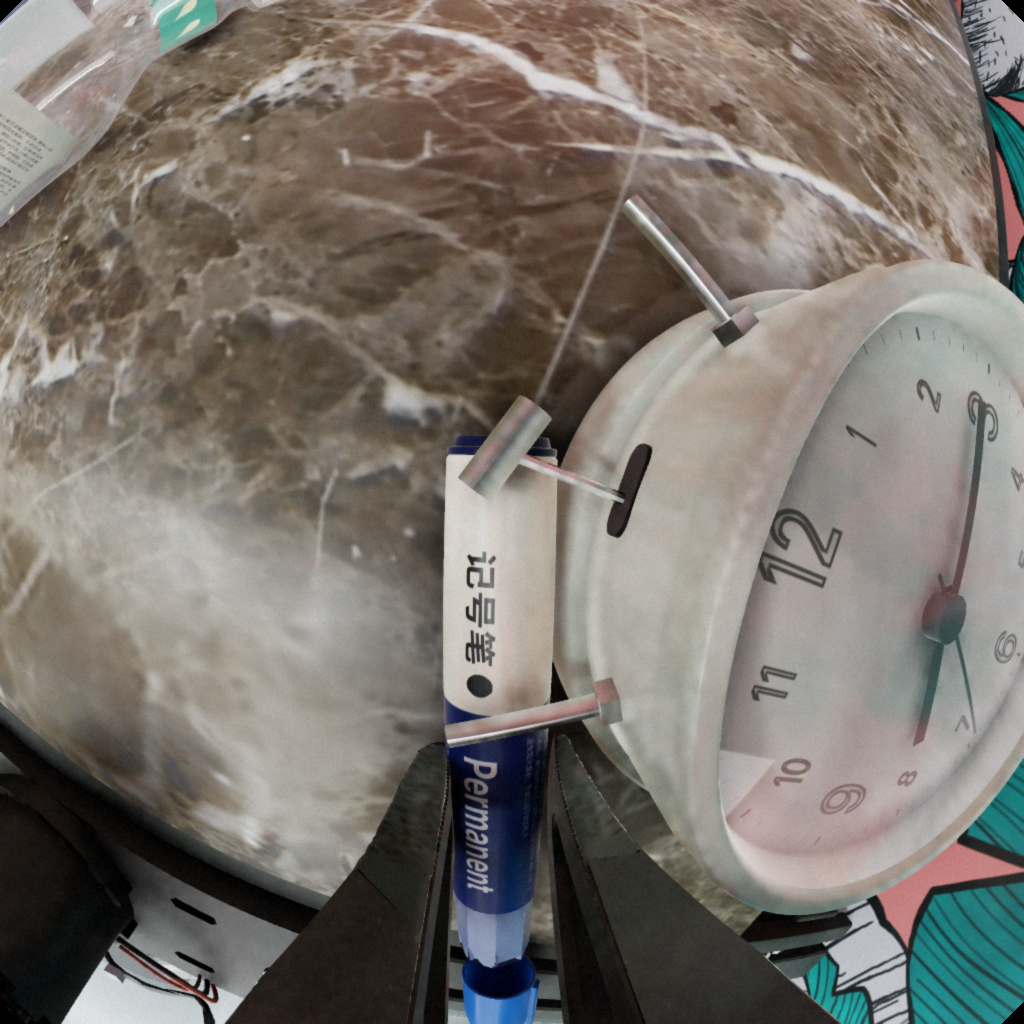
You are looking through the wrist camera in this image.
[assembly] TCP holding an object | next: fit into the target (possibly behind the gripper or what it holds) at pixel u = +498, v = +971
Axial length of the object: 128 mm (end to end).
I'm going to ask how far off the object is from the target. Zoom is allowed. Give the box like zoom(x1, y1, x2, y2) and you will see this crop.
zoom(330, 744, 610, 1024)
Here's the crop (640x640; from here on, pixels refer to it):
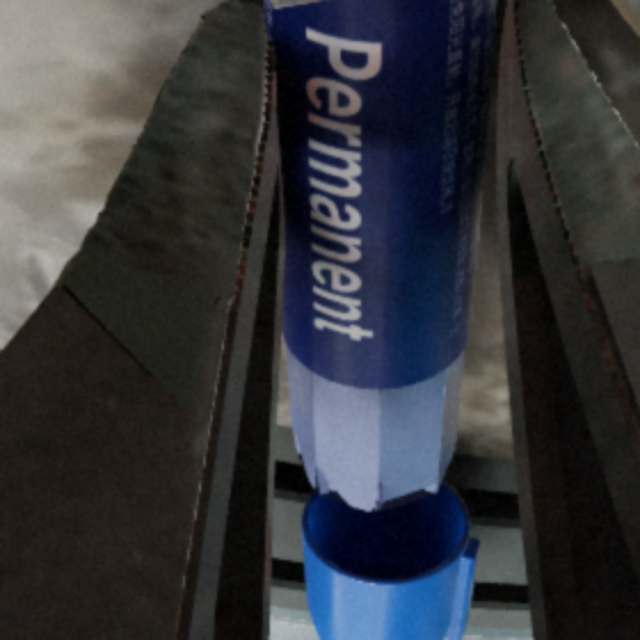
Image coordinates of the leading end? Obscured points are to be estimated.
(375, 452)
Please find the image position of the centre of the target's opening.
(386, 520)
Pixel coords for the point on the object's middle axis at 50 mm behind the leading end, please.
(379, 176)
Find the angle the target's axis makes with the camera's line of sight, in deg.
32°
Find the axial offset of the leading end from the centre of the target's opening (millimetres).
14.2 mm
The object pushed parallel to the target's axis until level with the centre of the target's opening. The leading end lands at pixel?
(373, 510)
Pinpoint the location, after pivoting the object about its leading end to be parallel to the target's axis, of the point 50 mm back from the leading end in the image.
(386, 157)
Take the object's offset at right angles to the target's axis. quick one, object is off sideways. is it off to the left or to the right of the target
to the left
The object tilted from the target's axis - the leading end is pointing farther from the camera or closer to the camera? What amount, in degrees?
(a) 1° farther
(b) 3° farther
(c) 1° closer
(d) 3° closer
b
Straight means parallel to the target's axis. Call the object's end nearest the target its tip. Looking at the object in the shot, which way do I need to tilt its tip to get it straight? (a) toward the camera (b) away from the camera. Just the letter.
a
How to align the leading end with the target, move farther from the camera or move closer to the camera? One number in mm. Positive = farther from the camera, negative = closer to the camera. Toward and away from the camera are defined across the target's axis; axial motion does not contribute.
-1.6
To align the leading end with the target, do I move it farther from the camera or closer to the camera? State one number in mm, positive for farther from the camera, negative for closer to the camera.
-1.6
